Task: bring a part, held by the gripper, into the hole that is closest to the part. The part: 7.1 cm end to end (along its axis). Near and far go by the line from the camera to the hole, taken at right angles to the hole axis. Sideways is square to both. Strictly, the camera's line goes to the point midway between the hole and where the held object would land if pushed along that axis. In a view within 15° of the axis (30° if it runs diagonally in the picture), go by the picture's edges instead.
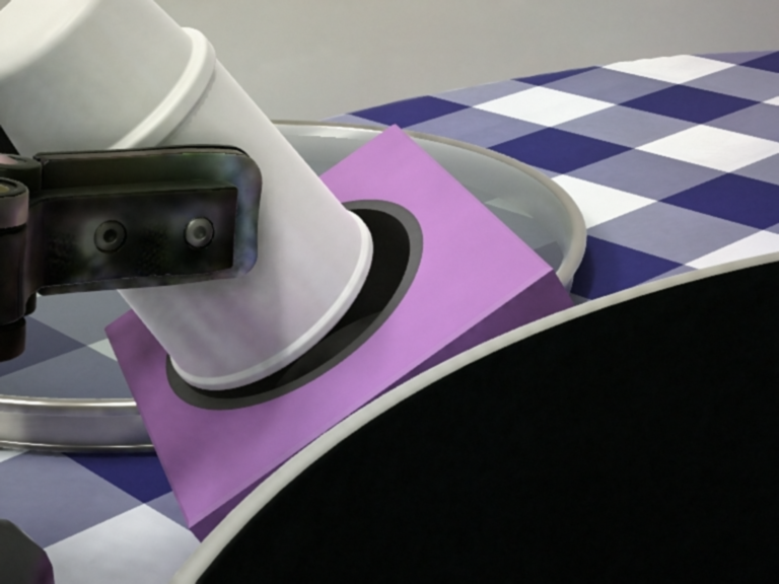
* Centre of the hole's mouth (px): (291, 299)
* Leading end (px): (272, 299)
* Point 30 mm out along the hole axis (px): (205, 179)
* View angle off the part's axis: 62°
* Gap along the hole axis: 3 mm
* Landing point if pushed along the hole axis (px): (280, 310)
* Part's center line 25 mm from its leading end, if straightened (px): (199, 199)
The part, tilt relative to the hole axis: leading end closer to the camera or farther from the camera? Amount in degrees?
0°
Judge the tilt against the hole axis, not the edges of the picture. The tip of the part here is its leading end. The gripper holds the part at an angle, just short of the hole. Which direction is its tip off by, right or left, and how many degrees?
Right, 3 degrees
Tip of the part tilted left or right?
Right
